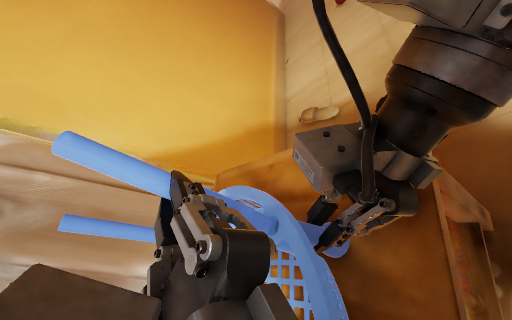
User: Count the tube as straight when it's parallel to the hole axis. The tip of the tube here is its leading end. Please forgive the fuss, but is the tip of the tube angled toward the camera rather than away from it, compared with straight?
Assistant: Yes
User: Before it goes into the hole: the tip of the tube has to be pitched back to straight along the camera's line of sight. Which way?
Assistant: Away from the lens
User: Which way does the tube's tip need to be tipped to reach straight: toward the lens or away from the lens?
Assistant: Away from the lens, by 18°.
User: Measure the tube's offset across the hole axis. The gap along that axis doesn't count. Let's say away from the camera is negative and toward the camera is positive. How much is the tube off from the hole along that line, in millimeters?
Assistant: -2.4 mm
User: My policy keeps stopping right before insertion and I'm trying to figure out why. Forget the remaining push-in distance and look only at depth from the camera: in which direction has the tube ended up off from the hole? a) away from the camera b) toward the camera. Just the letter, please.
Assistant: a
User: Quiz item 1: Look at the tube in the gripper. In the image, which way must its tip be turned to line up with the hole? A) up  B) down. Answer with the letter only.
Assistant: A
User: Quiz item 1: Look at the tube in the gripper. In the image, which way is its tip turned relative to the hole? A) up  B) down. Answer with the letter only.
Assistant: B
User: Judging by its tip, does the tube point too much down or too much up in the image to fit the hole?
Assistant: down
